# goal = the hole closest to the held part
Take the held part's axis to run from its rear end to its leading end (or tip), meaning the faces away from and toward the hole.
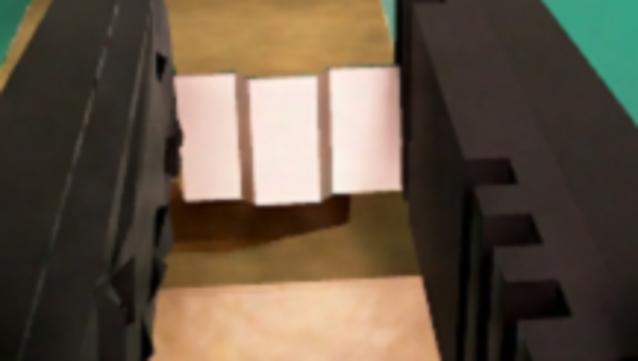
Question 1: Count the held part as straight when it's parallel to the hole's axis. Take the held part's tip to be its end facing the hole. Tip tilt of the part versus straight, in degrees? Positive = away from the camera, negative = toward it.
-2°
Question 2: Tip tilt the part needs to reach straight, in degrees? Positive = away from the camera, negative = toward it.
+2°
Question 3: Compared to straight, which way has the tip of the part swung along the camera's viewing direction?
Toward the camera
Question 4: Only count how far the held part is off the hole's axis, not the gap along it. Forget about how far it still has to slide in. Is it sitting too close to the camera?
Yes
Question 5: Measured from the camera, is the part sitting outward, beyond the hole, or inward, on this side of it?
Inward
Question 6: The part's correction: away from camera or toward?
Away from the camera.
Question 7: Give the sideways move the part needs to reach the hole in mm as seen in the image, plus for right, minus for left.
-7 mm
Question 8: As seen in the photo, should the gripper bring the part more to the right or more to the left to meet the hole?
It should bring it more to the left.
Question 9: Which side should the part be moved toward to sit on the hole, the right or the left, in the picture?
left
